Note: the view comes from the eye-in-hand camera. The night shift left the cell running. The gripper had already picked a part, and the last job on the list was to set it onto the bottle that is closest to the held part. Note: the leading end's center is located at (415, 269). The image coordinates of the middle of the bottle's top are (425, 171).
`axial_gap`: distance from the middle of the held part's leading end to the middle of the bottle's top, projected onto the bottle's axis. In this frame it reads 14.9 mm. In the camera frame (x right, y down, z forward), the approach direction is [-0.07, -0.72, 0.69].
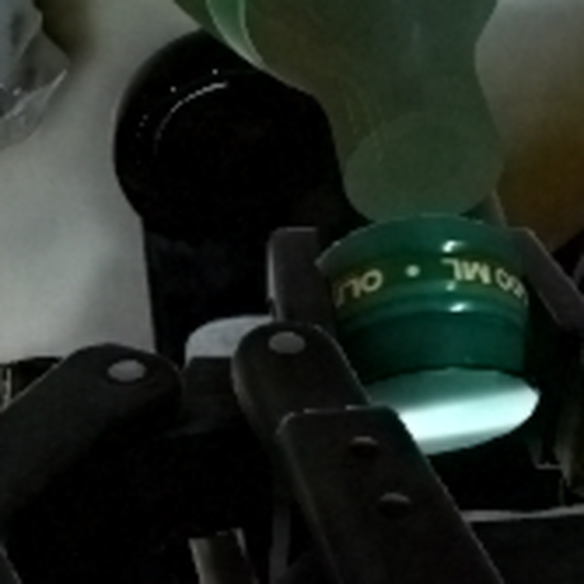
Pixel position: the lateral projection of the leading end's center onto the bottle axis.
(446, 244)
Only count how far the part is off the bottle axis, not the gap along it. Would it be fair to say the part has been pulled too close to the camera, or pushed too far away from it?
pushed
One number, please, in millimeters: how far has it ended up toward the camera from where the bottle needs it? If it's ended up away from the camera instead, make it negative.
-3.6 mm
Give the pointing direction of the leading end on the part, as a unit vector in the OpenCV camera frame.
[0.00, -0.82, 0.57]
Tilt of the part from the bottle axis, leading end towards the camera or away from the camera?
towards
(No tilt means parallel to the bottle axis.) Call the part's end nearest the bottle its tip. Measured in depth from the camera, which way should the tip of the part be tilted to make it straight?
Away from the camera
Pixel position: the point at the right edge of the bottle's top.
(505, 148)
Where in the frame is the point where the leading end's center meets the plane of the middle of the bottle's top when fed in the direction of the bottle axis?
(396, 196)
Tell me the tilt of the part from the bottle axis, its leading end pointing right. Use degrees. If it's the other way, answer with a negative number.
6
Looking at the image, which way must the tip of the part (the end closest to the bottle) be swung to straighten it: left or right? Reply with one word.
left
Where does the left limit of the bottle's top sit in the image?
(345, 194)
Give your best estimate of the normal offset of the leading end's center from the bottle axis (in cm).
0.65
